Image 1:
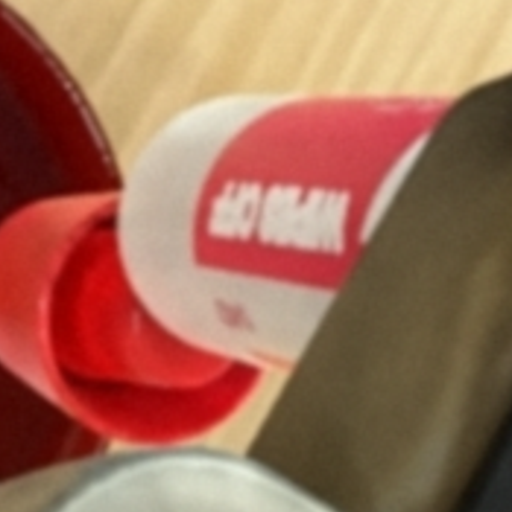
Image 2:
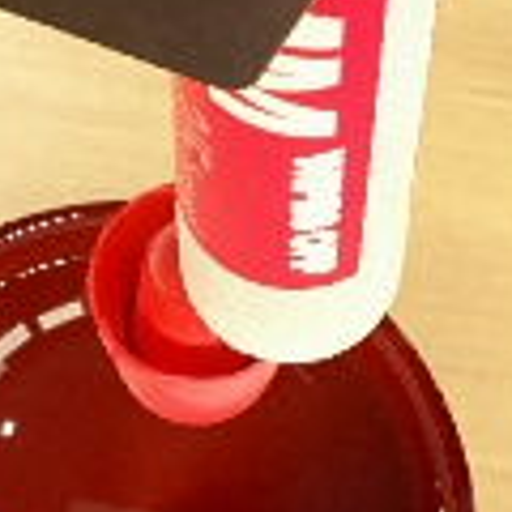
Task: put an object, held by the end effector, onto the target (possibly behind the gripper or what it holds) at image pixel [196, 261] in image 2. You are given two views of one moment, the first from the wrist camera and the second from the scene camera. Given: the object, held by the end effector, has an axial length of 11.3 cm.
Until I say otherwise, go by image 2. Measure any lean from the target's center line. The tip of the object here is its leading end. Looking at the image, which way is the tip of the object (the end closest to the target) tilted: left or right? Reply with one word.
right
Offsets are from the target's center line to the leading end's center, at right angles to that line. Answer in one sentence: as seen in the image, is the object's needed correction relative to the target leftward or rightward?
Its needed correction is leftward.
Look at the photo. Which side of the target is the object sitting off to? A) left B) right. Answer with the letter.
B
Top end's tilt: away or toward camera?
away
